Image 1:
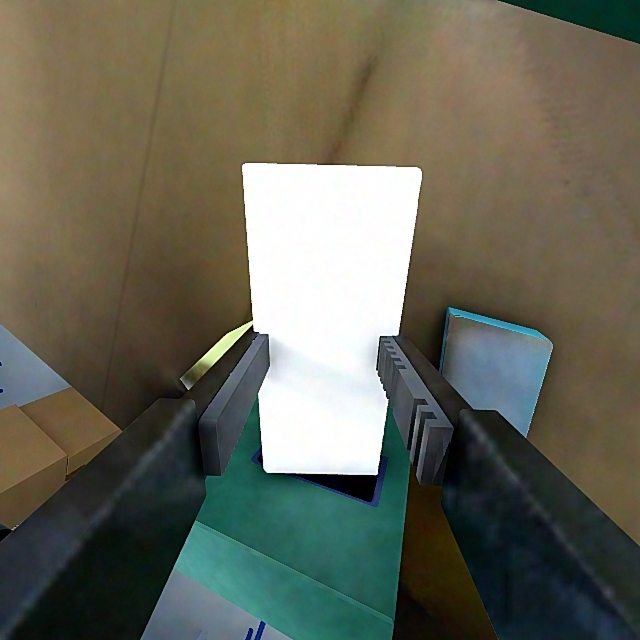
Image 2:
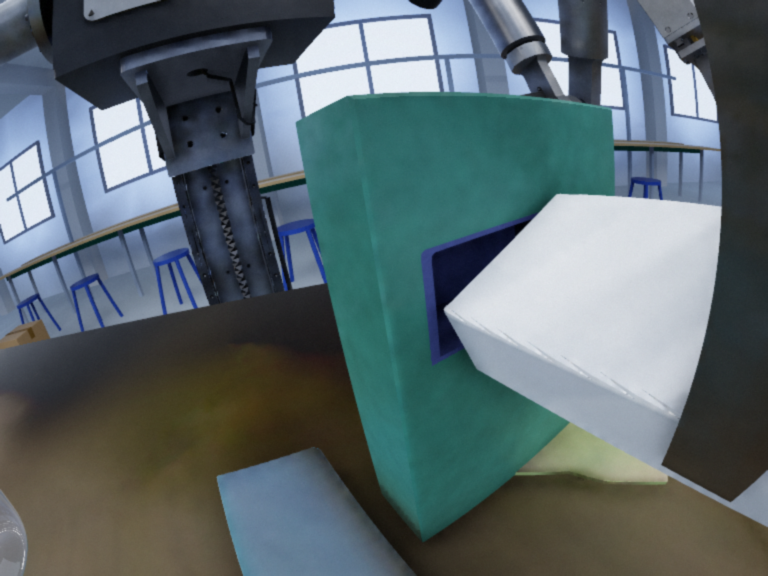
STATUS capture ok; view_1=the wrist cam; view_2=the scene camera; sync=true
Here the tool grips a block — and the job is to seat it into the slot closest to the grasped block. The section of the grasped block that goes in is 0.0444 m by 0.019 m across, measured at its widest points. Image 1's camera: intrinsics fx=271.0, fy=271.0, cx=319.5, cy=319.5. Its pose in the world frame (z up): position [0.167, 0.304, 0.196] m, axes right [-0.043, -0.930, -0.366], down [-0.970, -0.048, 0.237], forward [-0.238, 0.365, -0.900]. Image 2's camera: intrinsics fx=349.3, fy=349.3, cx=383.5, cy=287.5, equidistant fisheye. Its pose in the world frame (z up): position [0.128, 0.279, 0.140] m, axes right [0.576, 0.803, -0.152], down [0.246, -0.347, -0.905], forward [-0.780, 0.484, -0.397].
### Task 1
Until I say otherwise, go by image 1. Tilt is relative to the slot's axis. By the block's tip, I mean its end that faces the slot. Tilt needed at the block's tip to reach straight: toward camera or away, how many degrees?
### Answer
Toward, 5°
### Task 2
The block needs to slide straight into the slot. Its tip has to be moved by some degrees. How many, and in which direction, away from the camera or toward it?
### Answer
5 degrees, toward the camera.
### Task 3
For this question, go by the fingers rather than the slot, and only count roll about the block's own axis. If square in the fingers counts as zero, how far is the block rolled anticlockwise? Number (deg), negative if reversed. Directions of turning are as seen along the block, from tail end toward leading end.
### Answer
1
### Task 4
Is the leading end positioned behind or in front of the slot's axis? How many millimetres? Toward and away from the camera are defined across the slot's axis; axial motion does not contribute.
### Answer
In front, 1 mm
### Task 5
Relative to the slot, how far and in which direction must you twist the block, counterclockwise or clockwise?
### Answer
Twist it 22° clockwise.
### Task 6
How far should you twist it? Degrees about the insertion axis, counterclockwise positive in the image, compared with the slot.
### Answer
-22
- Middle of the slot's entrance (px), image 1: (319, 459)
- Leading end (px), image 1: (320, 455)
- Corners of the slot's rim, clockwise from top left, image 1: (282, 427), (382, 457), (371, 503), (255, 460)
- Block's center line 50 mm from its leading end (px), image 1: (323, 347)
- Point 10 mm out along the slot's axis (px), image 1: (320, 439)
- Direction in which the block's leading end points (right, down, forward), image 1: [-0.02, 0.94, 0.35]
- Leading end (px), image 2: (520, 274)
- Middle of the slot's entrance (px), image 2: (514, 272)
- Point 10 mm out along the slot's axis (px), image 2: (548, 284)
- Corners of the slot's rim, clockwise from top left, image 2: (430, 253), (566, 207), (563, 285), (440, 357)
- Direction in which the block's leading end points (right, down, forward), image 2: [-0.48, -0.20, 0.86]
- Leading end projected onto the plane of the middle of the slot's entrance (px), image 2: (512, 272)
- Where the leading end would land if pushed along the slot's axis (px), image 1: (320, 460)
